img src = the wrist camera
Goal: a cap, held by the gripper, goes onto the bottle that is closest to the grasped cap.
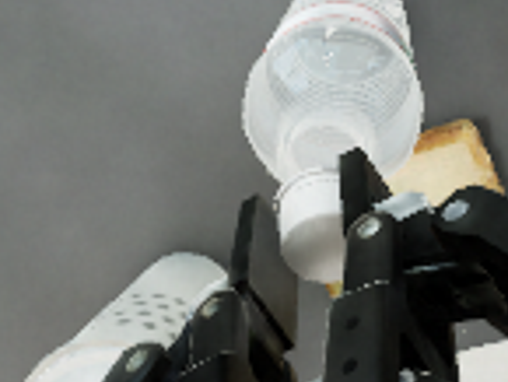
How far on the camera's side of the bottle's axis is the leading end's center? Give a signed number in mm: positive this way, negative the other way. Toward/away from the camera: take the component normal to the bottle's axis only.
-9.5
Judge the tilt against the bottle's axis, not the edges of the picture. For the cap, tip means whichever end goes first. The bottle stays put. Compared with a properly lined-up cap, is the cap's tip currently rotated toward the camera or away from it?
The tip is rotated 16° toward the camera.
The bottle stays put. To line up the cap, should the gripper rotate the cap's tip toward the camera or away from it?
Rotate the tip 16° away from the camera.
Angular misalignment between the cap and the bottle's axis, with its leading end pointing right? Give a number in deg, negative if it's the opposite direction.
-10
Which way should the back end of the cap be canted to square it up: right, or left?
It should be canted left.
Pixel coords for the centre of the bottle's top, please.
x=324, y=163
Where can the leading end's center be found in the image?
x=324, y=204
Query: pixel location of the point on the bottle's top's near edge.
x=329, y=125
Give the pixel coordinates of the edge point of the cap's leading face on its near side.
x=332, y=165
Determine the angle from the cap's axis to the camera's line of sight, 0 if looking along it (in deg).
43 deg
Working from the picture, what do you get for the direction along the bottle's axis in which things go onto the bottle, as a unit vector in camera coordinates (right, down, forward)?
[0.12, -0.21, 0.97]
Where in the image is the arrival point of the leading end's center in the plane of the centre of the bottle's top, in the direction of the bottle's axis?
x=325, y=195
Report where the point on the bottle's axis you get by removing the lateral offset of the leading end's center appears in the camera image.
x=323, y=171
